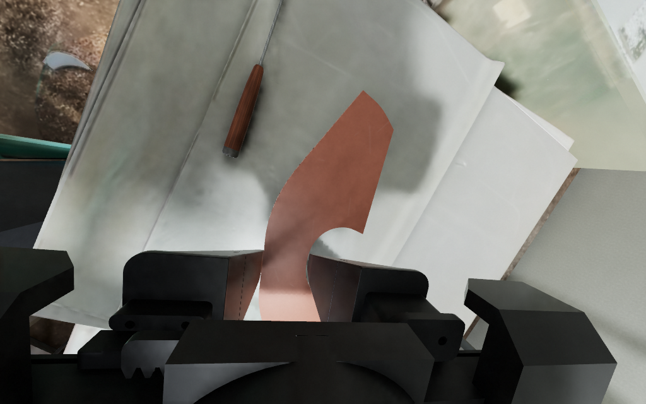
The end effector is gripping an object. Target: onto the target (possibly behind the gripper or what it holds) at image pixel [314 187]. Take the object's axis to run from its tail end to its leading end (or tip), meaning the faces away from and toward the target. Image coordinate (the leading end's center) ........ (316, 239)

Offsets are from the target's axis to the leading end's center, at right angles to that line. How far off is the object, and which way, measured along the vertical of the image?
27.9 mm toward the bottom

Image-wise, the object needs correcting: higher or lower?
Higher

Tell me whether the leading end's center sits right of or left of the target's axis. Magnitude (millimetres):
Left, 6.1 mm

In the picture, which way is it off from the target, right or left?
left

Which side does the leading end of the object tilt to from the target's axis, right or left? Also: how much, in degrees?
Right, 1°

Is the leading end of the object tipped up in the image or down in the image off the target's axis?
Up

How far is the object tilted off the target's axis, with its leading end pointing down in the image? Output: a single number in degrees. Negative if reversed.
-6

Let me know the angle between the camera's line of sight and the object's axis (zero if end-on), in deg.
28°

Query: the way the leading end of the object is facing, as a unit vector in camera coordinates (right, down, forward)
[-0.15, -0.29, 0.94]

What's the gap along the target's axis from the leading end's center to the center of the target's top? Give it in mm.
Hard to tell from nearly end-on: roughly 35 to 55 mm. A side view would settle it.

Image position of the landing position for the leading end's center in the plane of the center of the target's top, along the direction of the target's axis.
(307, 219)
